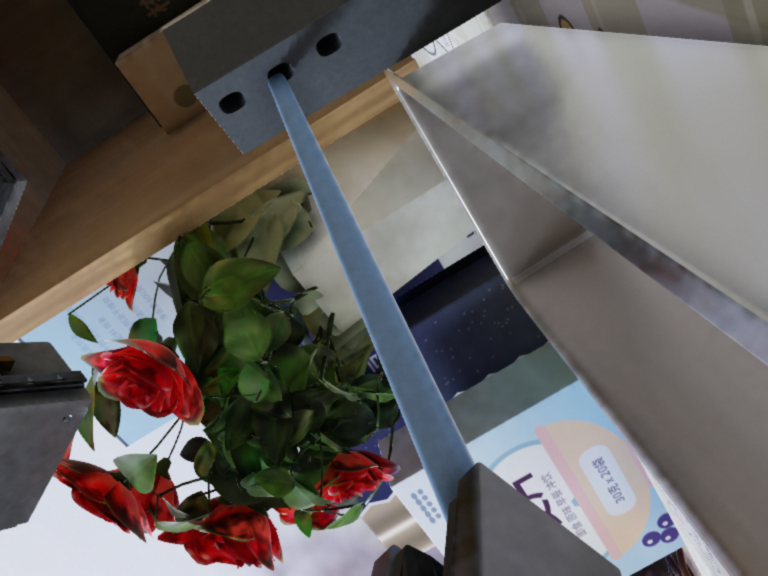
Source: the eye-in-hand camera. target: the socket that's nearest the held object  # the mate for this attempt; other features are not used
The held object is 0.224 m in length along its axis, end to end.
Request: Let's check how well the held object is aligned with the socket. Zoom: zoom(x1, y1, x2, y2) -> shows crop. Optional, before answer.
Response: zoom(210, 40, 350, 180)
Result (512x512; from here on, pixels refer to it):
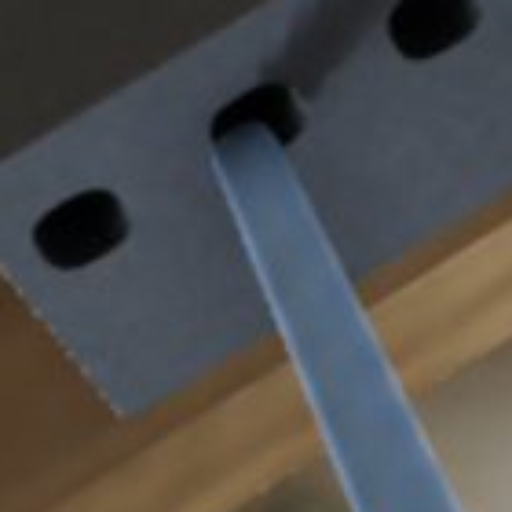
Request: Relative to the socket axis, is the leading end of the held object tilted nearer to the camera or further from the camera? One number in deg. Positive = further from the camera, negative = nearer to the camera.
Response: +23
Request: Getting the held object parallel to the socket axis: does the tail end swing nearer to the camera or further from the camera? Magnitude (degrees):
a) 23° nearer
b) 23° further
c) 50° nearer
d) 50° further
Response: b
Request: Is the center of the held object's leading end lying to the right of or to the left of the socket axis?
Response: Left
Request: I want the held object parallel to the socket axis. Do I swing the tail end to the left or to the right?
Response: Right
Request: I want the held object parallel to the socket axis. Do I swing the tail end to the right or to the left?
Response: Right
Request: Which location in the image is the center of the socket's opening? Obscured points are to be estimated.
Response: [258, 124]
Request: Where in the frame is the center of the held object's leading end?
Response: [245, 150]
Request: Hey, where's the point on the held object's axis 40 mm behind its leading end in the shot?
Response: [362, 413]
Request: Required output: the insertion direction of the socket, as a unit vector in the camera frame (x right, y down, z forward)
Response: [-0.44, -0.79, 0.42]
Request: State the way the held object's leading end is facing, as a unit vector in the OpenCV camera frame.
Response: [-0.28, -0.60, 0.75]
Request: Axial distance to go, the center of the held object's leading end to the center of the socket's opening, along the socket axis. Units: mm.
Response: 1.6 mm
